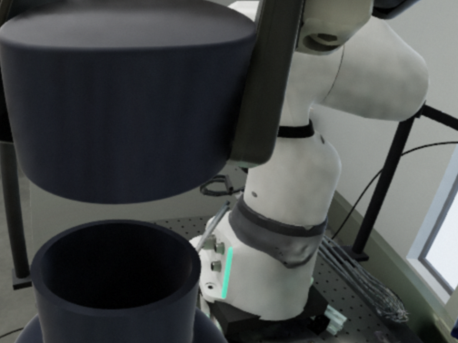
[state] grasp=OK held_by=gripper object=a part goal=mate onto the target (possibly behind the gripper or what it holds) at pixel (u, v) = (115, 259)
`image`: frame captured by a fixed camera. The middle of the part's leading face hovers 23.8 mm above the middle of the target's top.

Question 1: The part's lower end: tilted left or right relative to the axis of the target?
right

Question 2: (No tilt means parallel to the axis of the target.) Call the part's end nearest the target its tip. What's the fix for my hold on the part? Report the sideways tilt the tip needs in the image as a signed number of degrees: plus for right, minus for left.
-2°

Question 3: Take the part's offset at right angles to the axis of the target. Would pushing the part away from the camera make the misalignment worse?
Yes

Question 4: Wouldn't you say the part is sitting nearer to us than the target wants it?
No

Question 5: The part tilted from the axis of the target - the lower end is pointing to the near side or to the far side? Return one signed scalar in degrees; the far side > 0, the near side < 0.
+16

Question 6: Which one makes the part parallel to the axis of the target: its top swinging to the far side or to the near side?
far side

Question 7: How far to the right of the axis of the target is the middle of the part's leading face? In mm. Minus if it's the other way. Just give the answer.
+1.2

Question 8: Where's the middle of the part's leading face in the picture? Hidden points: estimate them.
(124, 137)

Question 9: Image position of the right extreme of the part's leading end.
(229, 139)

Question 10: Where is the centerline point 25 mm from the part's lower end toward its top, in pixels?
(129, 18)

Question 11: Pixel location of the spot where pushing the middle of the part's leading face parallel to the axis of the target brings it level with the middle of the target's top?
(121, 238)

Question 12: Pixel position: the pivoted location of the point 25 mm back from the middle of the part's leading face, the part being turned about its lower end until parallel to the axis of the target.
(135, 14)

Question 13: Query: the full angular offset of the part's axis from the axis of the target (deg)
16°
